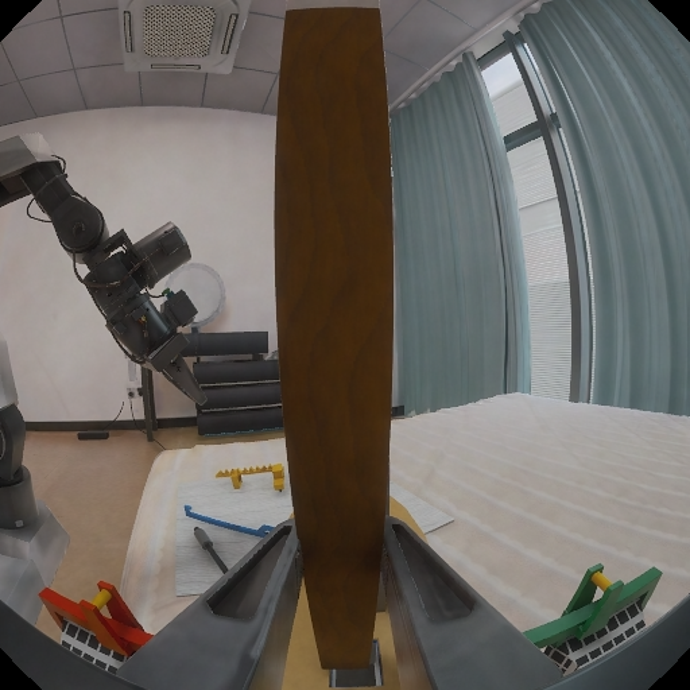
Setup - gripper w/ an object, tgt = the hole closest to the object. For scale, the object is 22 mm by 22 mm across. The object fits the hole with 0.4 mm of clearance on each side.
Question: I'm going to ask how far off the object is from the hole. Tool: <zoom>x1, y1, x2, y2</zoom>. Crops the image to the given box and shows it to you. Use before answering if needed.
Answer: <zoom>300, 500, 490, 690</zoom>
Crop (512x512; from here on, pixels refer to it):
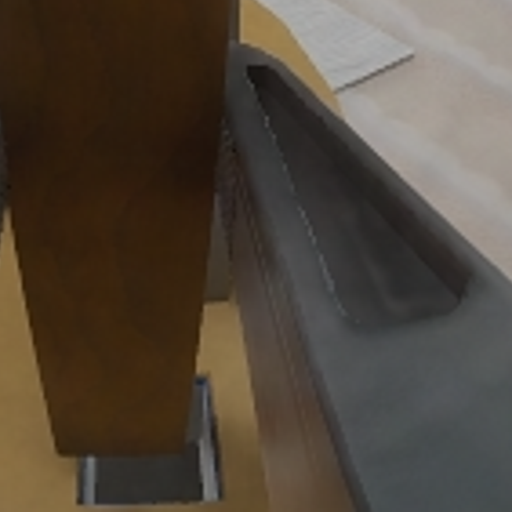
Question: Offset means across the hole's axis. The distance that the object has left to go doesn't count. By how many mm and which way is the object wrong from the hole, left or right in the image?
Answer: 4.9 mm left
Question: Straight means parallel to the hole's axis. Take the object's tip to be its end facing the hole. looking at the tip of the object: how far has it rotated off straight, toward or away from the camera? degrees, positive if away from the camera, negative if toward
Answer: +10°
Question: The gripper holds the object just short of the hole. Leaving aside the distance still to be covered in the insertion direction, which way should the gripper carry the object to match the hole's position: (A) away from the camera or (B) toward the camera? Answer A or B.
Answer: B
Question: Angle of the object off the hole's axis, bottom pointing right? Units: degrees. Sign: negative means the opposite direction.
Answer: -1
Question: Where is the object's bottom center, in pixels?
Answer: [120, 410]
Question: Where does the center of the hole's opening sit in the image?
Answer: [148, 437]
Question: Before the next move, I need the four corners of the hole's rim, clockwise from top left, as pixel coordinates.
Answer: [82, 377], [209, 373], [224, 499], [78, 504]
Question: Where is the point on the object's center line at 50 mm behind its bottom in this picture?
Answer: [115, 289]
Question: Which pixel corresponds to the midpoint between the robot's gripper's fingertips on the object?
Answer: [109, 85]
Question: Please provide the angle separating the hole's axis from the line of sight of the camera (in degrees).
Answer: 31 degrees
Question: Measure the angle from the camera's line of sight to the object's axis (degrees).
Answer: 22 degrees
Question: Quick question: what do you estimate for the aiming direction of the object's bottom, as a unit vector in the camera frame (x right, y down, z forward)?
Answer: [0.01, 0.98, 0.21]
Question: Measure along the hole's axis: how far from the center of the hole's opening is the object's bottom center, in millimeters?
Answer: 3.2 mm
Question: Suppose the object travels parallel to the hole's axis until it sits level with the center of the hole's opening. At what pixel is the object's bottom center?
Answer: [120, 418]
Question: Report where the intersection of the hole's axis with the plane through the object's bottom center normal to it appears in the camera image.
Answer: [148, 429]
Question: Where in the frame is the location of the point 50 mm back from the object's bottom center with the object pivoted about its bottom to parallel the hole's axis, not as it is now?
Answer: [111, 245]
